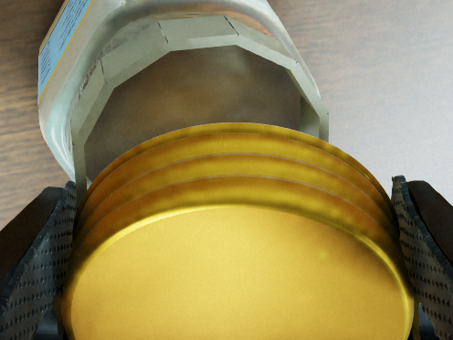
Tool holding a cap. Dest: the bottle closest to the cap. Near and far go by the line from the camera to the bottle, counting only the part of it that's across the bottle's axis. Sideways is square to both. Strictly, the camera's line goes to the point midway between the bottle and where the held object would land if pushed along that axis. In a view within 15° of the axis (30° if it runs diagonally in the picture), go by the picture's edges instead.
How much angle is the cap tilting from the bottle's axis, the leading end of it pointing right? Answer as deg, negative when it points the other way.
17
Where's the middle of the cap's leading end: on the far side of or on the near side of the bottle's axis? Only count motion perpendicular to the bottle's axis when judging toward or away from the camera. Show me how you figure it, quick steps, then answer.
Leading end at (235, 246), bottle at (206, 159)
Gap along the axis ≈ 7.3 mm
Pushed straight on, it lands at (221, 214)
Its miss has a component of 56.1 px to the far side
Scale that way ≈ 6.41 px/mm
Offset = 56.1 / 6.41 = 8.8 mm
Answer: Far side
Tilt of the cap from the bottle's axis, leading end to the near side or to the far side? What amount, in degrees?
Near side, 8 degrees
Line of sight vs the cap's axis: 49 degrees
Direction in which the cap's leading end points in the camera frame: [0.02, -0.49, 0.87]
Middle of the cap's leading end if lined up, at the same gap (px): (219, 188)
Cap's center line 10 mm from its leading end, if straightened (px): (257, 299)
